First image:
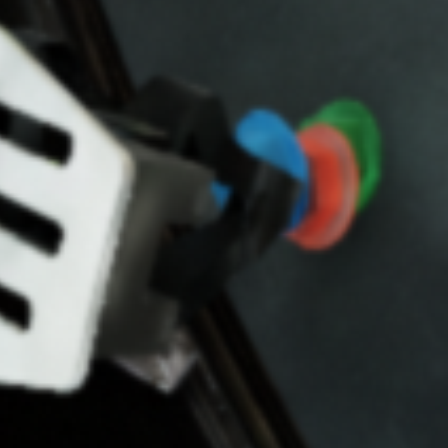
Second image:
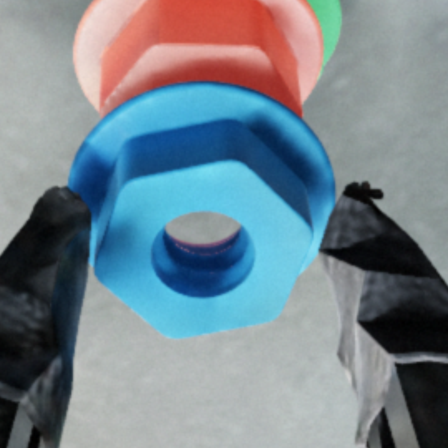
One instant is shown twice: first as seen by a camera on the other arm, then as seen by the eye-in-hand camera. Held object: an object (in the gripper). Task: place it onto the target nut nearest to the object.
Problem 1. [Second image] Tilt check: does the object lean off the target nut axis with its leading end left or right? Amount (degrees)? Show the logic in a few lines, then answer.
Leading end at [201, 197]
10 mm back along its center line: [202, 241]
If it were straight, that would be at [203, 259]
The difference has a component of 0.3 px left
At about 8.24 px/mm, that's 0.3 / 8.24 = 0.0 mm
Its back end leans asin(0.0 / 10) = 0° that way
So: 0°

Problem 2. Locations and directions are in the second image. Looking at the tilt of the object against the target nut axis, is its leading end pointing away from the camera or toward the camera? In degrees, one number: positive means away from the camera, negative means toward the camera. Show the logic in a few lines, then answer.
Leading end at [201, 197]
10 mm back along its center line: [202, 241]
If it were straight, that would be at [203, 259]
The difference has a component of 14.8 px toward the camera
At about 5.18 px/mm, that's 14.8 / 5.18 = 2.9 mm
Its back end leans asin(2.9 / 10) = 17° that way, so its leading end points away from the camera
So: 17

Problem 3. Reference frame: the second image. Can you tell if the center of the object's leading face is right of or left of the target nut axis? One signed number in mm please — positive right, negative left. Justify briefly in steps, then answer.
Leading end at [201, 197], target nut at [201, 117]
Gap along the axis ≈ 8.7 mm
Pushed straight on, it lands at [198, 148]
Its miss has a component of 4.6 px left
Scale that way ≈ 7.57 px/mm
Offset = 4.6 / 7.57 = 0.6 mm
So: -0.6

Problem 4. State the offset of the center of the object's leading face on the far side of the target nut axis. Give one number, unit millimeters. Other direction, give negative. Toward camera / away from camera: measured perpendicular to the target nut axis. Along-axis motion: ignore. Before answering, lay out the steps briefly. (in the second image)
The second image: leading end at [201, 197], target nut at [201, 117]
The first image: leading end at [272, 172], target nut at [288, 190]
Let g be the gap along the axis, d the offset away from the second image's camera, and s the offset to the right in the second image
s ≈ -0.6 mm
In the second image it looks 10.3 mm out along the axis: 0.7 g + 0.71 d = 10.3
In the first image it looks -5.4 mm across the axis (down is positive): -0.95 d - 0.3 s = -5.4
Solving: g = 8.8 mm, d = 5.9 mm
So: 5.9
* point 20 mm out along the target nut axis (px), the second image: [207, 236]
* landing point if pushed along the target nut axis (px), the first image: [293, 169]

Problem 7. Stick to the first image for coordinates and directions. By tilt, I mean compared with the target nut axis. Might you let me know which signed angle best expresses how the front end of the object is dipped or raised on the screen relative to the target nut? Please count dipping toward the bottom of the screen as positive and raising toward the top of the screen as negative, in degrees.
-16°

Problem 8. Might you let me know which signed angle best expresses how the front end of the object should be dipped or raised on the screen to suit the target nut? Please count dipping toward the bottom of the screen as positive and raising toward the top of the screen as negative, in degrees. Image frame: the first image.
+16°
